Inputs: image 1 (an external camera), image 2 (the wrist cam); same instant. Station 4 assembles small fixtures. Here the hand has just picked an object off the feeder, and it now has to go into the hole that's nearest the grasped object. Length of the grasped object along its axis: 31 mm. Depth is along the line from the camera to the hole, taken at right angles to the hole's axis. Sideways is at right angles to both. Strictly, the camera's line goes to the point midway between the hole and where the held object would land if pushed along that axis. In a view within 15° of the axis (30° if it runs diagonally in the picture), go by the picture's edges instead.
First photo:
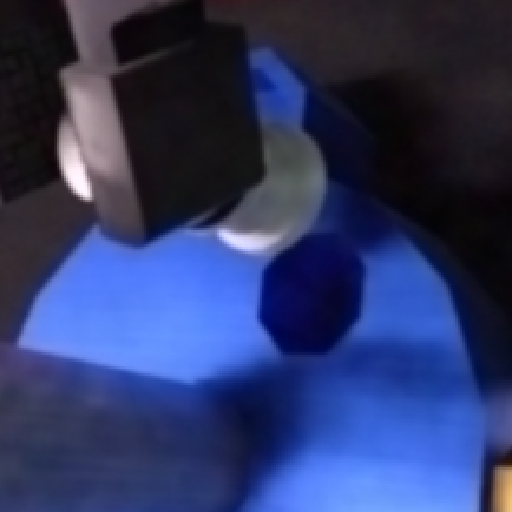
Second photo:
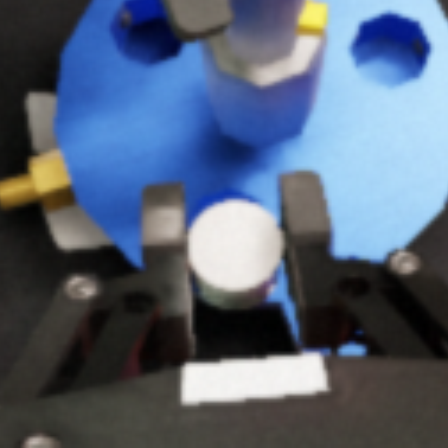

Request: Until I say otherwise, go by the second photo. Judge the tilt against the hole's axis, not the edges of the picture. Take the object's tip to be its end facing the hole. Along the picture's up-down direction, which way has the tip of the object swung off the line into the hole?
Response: Downward
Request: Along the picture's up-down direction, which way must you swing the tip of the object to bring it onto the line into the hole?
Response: Upward
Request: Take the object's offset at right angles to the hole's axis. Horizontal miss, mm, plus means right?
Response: 2.0 mm
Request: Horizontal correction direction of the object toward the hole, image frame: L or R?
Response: L
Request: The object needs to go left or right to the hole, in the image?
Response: Left
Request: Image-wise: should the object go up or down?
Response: Up
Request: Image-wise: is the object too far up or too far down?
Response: Too far down
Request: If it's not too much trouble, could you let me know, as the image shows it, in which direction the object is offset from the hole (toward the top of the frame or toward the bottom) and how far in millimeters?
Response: Toward the bottom of the frame, 11.4 mm
